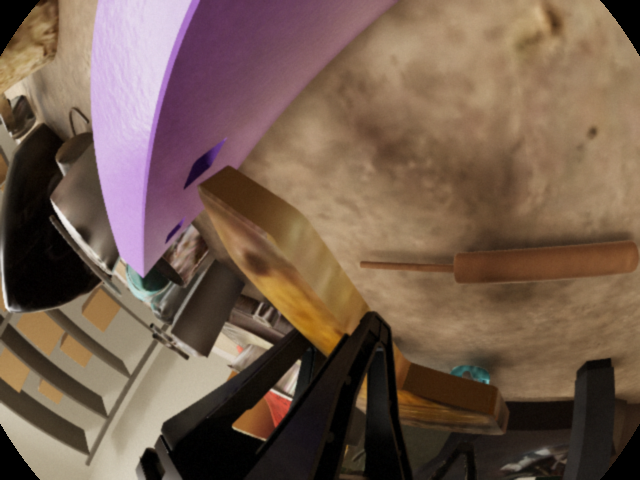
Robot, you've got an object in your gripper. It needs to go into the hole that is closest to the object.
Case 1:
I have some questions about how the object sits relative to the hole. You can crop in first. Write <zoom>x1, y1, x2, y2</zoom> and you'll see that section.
<zoom>100, 110, 370, 380</zoom>
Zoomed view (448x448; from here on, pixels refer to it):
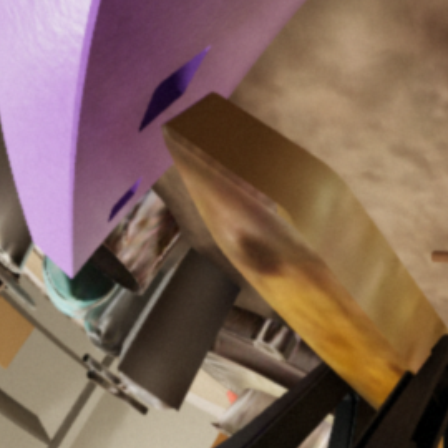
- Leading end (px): (185, 108)
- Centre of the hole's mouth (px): (171, 90)
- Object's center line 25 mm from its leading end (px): (265, 209)
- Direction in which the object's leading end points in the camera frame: [-0.58, -0.76, -0.31]
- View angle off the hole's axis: 78°
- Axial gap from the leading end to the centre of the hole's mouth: 5 mm
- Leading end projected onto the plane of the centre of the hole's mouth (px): (166, 90)
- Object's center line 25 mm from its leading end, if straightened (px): (279, 196)

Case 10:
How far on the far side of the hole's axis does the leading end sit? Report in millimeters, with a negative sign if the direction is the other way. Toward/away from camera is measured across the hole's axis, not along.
-4

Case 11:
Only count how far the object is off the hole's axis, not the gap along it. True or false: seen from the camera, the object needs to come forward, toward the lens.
False

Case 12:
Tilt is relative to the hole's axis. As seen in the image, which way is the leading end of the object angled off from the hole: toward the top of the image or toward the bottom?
top

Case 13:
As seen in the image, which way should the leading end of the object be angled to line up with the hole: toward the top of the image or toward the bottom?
bottom
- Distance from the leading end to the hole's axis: 4 mm
